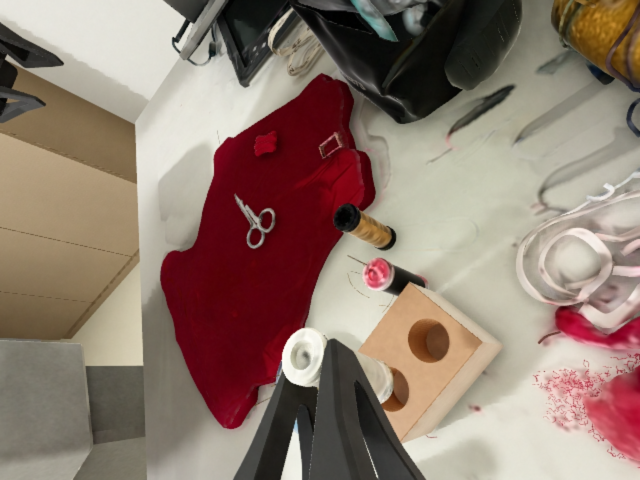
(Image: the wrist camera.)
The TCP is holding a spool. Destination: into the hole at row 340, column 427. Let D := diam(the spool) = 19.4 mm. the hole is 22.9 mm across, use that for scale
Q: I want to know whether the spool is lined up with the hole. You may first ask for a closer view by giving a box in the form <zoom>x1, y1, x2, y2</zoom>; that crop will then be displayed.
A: <zoom>210, 230, 460, 480</zoom>
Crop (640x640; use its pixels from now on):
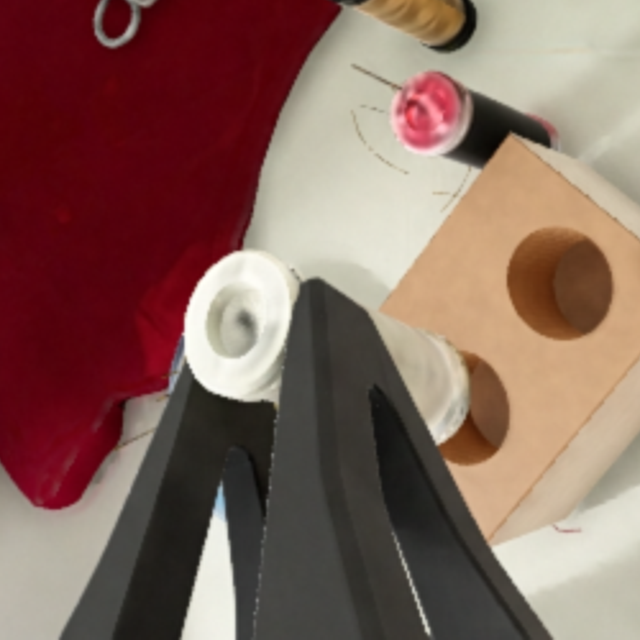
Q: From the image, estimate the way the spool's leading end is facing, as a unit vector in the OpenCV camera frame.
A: [0.56, 0.46, 0.69]
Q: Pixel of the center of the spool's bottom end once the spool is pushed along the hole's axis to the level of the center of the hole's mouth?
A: [506, 382]
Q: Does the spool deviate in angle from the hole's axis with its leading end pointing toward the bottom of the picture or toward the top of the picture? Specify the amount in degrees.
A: 11.2° down
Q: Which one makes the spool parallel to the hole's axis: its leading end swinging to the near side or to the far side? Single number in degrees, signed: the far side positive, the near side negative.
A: -3.8
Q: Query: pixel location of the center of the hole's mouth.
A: [558, 282]
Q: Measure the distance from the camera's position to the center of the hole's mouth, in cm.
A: 19.8 cm
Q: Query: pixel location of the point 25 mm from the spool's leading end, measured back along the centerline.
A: [353, 362]
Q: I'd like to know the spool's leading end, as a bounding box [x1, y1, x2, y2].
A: [376, 333, 473, 447]
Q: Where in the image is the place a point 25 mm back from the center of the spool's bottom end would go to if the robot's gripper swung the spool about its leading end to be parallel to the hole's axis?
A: [343, 394]
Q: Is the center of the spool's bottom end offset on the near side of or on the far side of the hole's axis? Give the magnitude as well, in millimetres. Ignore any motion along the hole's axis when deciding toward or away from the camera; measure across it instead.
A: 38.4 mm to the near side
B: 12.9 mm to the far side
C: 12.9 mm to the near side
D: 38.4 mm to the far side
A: B
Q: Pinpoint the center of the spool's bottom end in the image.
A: [423, 388]
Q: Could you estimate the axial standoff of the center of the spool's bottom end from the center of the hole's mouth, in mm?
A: 34.4
